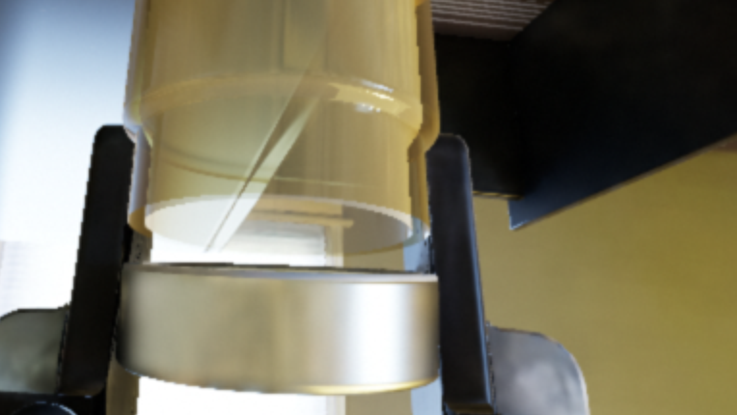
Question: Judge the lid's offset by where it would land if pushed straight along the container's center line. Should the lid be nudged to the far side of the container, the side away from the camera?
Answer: No
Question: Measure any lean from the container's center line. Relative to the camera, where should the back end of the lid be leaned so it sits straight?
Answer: Toward the camera
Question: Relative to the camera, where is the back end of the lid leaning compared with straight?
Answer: Away from the camera
